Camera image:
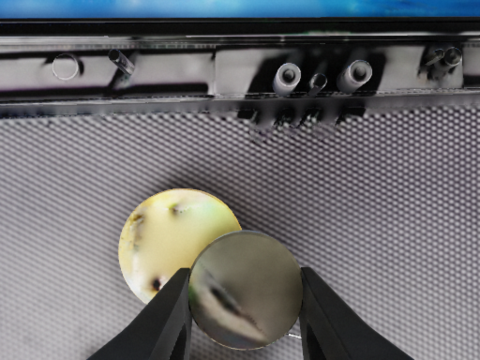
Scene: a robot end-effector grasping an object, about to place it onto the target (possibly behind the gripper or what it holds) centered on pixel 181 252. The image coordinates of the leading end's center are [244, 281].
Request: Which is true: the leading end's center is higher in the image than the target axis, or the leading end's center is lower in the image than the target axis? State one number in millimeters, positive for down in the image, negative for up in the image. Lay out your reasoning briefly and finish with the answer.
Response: Leading end at [244, 281], target at [181, 252]
Gap along the axis ≈ 2.6 mm
Pushed straight on, it lands at [244, 279]
Its miss has a component of 26.6 px down in the image
Scale that way ≈ 3.26 px/mm
Offset = 26.6 / 3.26 = 8.2 mm
=> 8.2
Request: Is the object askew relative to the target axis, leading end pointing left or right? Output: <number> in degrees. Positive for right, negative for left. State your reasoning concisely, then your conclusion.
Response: Leading end at [244, 281]
10 mm back along its center line: [245, 291]
If it were straight, that would be at [245, 292]
The difference has a component of 0.1 px left
At about 3.68 px/mm, that's 0.1 / 3.68 = 0.0 mm
Its tail end leans asin(0.0 / 10) = 0° that way
=> 0
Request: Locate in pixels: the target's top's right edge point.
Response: [246, 252]
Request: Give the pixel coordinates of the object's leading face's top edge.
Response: [244, 229]
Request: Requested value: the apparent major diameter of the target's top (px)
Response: 129
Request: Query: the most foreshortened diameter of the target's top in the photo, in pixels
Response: 127
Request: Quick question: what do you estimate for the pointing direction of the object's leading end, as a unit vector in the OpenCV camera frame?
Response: [0.00, 0.00, 1.00]
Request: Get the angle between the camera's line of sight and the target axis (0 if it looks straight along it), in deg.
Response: 15
